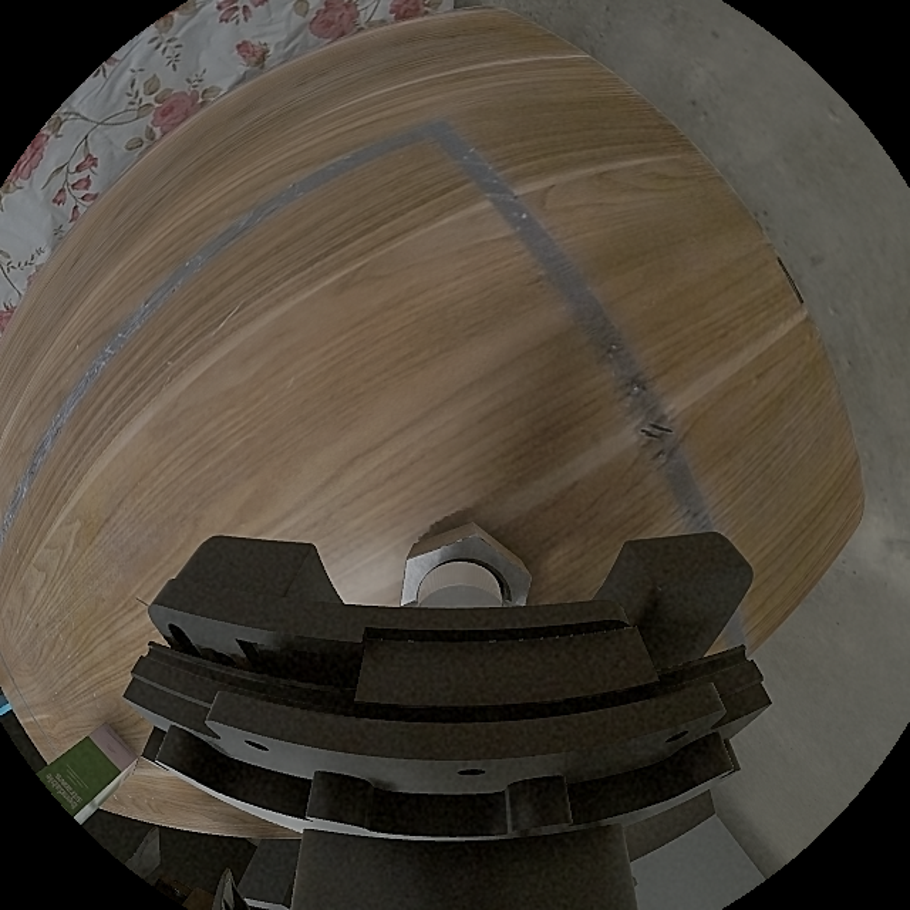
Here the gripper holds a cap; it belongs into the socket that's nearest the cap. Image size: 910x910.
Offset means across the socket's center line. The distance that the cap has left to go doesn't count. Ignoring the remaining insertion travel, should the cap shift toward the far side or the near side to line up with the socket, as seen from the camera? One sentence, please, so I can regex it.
It should shift toward the far side.
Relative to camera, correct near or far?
Far
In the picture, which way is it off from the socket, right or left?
left
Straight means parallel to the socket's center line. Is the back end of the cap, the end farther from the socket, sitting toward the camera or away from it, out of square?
Away from it
